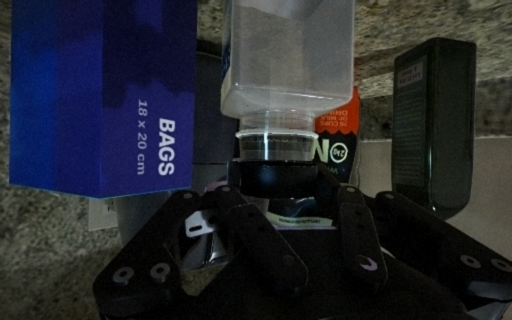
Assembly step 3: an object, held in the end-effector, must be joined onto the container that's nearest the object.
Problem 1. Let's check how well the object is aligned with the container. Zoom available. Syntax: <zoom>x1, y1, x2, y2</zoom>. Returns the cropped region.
<zoom>230, 100, 370, 240</zoom>
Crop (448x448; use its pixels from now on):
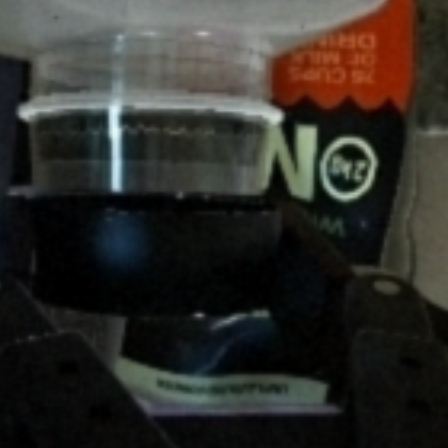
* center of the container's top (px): (146, 192)
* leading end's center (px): (149, 203)
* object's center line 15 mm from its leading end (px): (146, 272)
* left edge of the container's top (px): (32, 189)
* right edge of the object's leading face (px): (279, 207)
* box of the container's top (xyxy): [32, 189, 263, 195]
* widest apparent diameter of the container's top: 231 px
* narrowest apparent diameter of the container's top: 3 px
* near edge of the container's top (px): (146, 191)
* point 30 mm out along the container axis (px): (142, 332)
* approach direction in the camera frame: [0.03, -1.00, 0.01]
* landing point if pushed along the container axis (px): (149, 192)

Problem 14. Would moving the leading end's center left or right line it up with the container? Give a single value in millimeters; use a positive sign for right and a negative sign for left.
-0.7

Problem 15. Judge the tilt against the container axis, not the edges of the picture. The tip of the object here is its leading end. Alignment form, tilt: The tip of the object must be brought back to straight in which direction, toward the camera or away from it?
The tip must be brought back 3.4° away from the camera.

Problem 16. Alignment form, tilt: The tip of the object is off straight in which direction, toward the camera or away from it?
The tip is off straight by 3.4° toward the camera.

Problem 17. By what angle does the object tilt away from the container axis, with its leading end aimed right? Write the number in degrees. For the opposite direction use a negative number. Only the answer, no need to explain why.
+0.4
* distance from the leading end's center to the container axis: 0.9 mm
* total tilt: 3.4°
